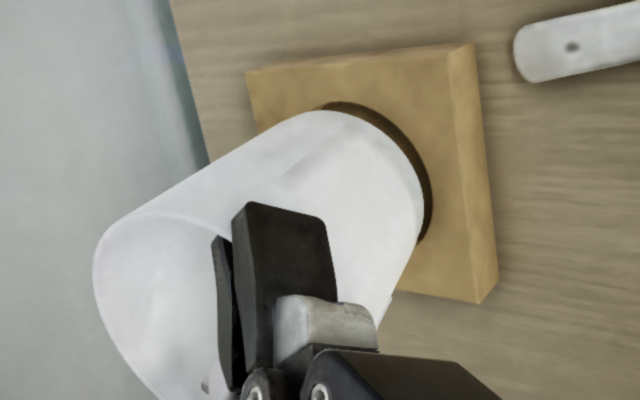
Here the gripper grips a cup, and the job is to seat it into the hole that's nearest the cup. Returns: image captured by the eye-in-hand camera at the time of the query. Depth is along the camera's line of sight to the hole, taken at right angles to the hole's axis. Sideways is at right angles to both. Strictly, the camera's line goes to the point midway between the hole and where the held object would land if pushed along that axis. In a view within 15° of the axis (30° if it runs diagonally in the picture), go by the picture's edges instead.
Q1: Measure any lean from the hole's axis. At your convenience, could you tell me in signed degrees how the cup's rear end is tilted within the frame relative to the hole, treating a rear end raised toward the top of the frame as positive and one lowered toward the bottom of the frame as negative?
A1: -8°

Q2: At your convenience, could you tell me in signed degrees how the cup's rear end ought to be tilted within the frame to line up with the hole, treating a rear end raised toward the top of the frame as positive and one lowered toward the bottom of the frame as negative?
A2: +8°

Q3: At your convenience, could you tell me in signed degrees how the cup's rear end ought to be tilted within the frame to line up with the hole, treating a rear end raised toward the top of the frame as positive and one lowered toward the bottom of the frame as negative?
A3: +8°

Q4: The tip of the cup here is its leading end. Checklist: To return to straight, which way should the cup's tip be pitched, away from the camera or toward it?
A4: The tip should be pitched 7° toward the camera.

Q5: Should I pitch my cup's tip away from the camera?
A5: No.

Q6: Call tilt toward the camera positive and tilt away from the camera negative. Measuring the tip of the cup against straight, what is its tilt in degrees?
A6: -7°

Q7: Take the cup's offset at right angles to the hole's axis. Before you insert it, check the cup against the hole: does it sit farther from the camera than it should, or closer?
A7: Closer

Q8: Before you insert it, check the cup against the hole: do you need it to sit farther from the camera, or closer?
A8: Farther
